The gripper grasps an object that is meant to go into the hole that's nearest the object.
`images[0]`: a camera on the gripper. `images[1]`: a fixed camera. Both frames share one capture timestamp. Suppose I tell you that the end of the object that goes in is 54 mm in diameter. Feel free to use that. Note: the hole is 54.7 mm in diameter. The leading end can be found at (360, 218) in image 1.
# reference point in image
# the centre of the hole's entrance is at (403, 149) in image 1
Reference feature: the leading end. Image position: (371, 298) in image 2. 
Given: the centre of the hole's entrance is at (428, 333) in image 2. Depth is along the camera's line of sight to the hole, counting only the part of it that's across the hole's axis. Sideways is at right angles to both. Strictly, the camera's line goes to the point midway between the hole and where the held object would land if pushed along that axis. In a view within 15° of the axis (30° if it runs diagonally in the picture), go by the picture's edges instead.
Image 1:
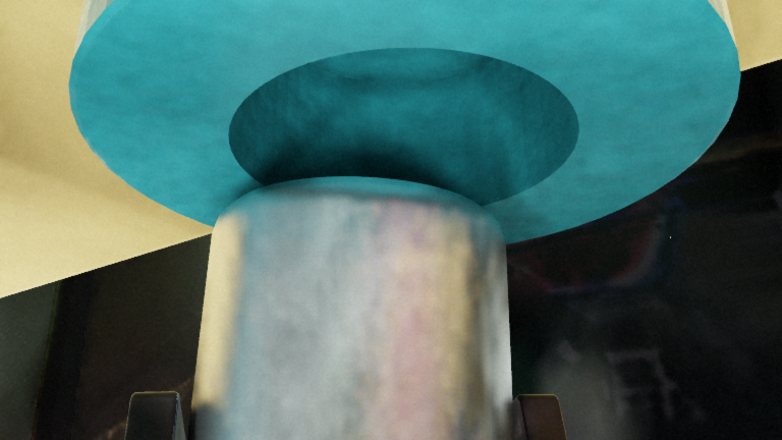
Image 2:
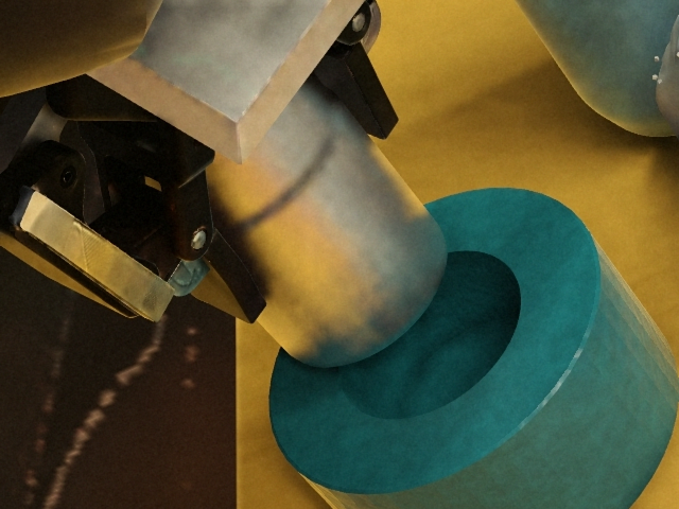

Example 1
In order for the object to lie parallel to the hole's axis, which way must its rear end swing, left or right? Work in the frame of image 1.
Right
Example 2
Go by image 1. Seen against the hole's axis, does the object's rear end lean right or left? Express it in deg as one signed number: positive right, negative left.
-2
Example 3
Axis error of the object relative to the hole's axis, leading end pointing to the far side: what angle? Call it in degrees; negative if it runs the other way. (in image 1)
-5
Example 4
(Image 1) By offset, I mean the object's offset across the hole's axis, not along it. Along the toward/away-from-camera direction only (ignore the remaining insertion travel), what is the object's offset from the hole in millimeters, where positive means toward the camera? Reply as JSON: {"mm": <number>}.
{"mm": -22.9}
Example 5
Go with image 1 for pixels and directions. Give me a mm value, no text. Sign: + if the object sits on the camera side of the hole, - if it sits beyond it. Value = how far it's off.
-22.9
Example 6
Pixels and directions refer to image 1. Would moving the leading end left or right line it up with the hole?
Right
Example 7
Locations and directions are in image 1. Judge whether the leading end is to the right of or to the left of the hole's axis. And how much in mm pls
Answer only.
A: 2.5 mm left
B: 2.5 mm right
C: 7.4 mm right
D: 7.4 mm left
D
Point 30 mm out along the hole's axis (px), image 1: (407, 334)
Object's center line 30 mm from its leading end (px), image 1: (354, 382)
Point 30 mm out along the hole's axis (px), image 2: (370, 263)
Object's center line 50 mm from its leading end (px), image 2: (265, 176)
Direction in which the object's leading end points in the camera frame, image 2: [0.56, 0.64, 0.53]
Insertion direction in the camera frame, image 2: [0.51, 0.61, 0.60]
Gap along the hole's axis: 2.2 mm
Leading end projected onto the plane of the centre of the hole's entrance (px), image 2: (376, 303)
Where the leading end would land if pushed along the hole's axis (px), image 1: (360, 207)
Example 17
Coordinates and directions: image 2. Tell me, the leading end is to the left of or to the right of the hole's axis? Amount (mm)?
Left, 5.6 mm
